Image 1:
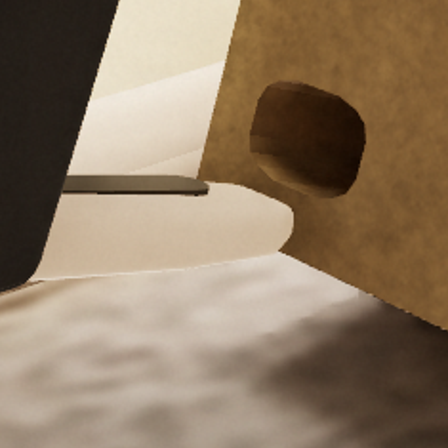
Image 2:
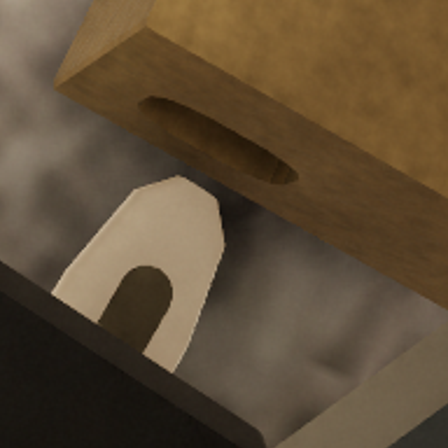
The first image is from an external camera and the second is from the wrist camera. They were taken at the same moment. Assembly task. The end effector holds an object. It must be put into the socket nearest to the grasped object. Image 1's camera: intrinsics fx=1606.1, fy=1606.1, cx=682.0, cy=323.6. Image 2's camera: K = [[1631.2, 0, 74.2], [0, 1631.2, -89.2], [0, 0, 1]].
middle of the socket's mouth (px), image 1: (305, 139)
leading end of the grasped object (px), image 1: (279, 219)
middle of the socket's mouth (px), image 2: (217, 141)
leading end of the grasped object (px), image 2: (196, 188)
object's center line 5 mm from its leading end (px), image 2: (167, 237)
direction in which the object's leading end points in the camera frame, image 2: [0.52, -0.81, 0.26]
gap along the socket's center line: 2.5 mm
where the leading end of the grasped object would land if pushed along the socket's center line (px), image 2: (207, 163)
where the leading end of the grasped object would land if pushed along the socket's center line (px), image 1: (300, 221)

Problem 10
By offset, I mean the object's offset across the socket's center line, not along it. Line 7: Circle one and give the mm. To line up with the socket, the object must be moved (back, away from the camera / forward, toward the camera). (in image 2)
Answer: Forward, toward the camera, 7.3 mm

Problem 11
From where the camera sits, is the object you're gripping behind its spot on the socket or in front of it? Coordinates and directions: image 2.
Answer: Behind

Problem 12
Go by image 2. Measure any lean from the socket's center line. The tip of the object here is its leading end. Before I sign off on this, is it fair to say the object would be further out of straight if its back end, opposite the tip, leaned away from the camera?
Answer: Yes

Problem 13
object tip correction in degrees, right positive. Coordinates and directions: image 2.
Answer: -6

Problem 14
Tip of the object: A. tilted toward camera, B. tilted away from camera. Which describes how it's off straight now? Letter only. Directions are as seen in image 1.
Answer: A

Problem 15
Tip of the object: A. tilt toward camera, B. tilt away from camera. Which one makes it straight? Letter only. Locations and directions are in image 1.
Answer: B
